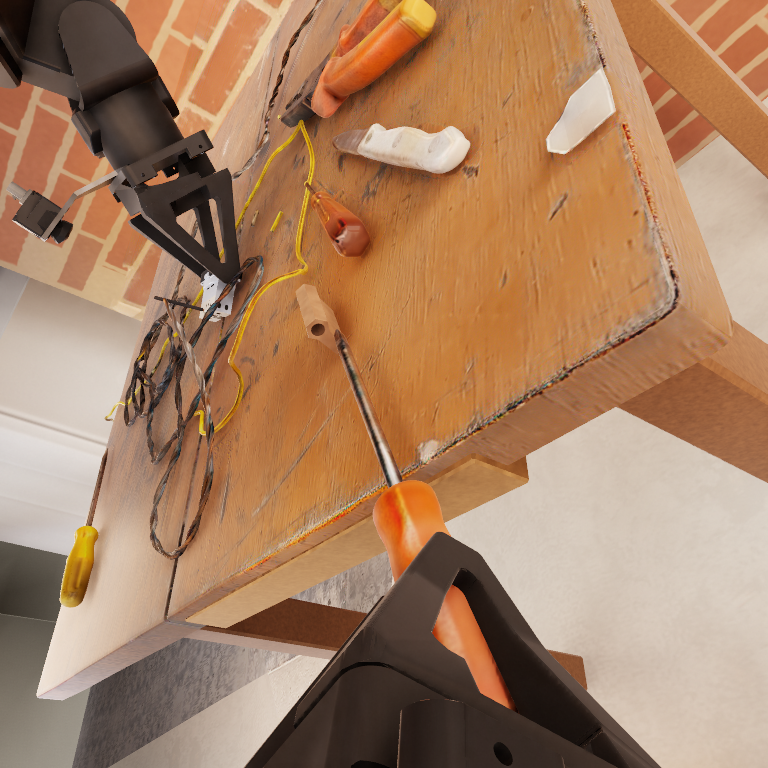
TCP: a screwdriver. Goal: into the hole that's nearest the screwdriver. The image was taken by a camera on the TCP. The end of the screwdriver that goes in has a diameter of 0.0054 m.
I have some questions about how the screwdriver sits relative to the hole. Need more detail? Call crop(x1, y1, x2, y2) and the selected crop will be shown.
crop(280, 280, 380, 380)
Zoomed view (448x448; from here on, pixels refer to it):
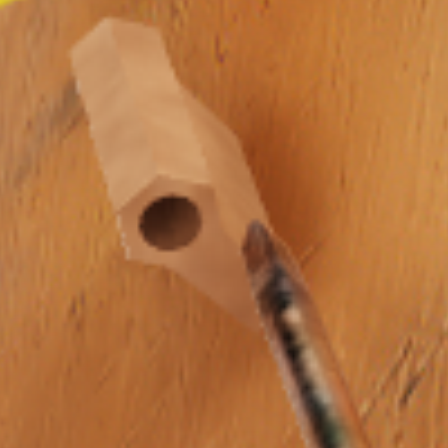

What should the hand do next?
Shift the screwdriver 7.9 mm left and 3.4 mm away from the camera. Then guide it straight in.

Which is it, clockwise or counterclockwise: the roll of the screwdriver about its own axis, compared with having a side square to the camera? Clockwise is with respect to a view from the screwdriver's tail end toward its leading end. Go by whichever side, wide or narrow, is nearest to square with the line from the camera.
Counterclockwise
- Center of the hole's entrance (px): [170, 222]
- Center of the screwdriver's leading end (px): [254, 223]
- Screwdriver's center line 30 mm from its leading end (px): [318, 390]
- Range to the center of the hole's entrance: 29.5 cm
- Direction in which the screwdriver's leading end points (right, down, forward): [-0.25, -0.57, 0.78]
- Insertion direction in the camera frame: [-0.24, -0.56, 0.79]
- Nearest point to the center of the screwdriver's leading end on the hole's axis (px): [188, 277]
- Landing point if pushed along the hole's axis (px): [235, 170]
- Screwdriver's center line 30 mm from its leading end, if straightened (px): [315, 386]
